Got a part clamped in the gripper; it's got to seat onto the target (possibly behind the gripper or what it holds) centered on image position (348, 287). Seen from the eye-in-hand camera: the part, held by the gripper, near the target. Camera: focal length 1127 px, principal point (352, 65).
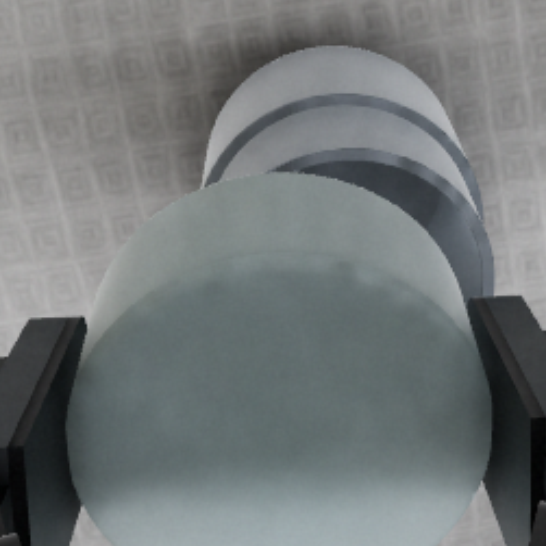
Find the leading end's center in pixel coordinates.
(280, 339)

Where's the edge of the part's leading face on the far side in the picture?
(292, 489)

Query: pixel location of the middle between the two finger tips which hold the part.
(282, 386)

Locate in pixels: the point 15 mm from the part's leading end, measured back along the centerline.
(281, 409)

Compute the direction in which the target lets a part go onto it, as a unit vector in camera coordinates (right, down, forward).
[-0.07, -0.27, 0.96]

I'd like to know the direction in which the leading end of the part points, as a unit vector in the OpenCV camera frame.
[-0.07, -0.35, 0.93]

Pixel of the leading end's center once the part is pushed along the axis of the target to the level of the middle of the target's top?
(279, 288)

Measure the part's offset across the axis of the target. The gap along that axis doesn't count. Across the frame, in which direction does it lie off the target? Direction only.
left

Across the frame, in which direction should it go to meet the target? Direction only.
right

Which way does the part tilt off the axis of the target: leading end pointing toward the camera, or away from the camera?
toward

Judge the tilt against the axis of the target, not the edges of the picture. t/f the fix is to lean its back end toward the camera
true

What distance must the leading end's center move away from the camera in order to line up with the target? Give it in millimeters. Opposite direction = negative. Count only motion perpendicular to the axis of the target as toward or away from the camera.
+0.8

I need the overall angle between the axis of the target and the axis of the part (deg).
5
